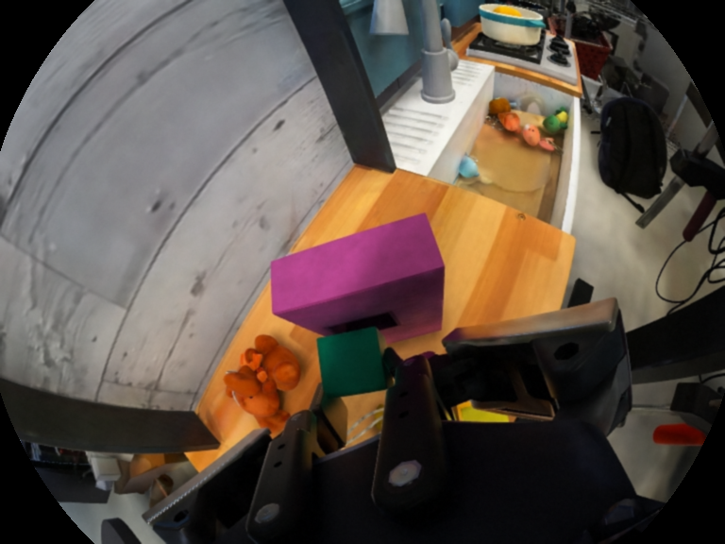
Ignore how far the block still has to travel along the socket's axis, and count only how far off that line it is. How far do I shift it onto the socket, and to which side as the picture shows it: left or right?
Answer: 7.3 mm to the right

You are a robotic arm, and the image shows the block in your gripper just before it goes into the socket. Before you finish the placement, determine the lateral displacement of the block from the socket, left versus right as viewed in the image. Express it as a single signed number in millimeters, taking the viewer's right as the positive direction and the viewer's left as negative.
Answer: -7.3 mm
